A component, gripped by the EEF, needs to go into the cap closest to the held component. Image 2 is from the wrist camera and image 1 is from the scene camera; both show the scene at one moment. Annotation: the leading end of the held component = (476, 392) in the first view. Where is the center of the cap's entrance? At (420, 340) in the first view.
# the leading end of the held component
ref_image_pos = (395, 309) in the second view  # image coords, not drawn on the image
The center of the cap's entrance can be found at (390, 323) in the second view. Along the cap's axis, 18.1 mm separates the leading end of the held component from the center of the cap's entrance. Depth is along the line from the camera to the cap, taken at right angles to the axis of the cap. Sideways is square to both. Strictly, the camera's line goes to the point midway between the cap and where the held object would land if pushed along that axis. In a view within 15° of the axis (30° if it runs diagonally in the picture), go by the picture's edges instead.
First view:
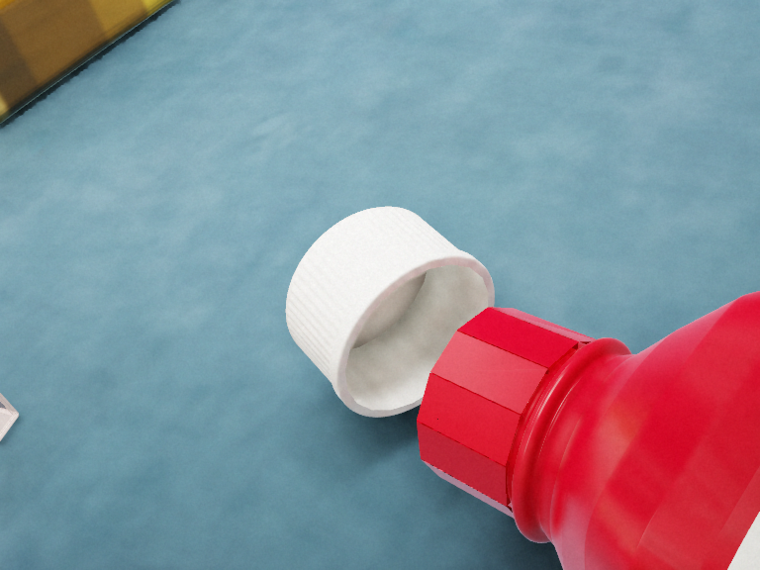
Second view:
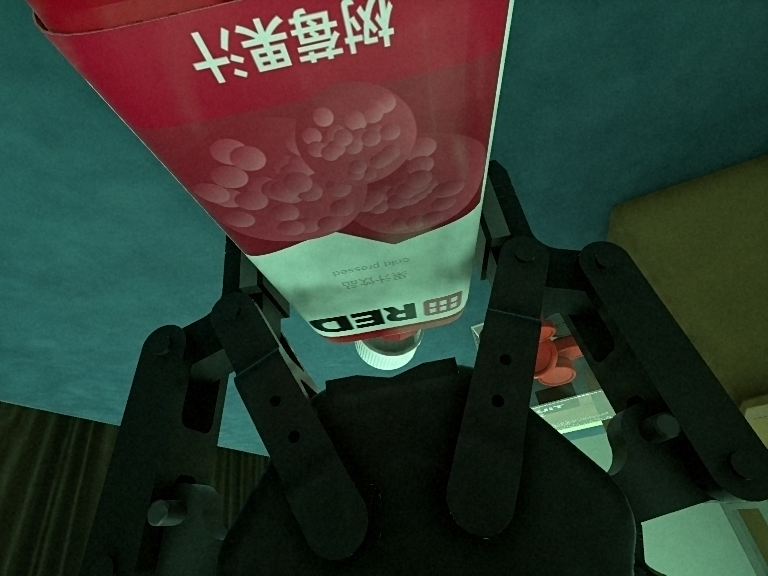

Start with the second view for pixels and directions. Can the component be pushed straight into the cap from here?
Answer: Not yet. Tilt the component's back end 11° to the right and 13° further from the camera, pivoting on its leading end. Shift the component 1.4 mm further from the camera. Then guide it straight in.
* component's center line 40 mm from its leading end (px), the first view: (683, 487)
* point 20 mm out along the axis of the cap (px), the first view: (485, 403)
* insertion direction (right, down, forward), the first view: [-0.56, -0.53, 0.63]
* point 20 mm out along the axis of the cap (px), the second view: (395, 305)
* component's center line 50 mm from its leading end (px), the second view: (382, 265)
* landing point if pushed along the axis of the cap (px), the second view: (390, 326)
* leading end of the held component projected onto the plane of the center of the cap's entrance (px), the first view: (418, 335)
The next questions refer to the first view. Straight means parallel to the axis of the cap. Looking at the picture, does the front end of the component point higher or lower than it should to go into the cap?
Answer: lower
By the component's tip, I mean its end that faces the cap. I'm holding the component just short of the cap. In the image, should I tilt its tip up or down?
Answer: Up
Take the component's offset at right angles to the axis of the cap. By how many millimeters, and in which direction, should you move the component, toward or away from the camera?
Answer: 1.5 mm away from the camera
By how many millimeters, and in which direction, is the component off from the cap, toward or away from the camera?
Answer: 1.5 mm toward the camera
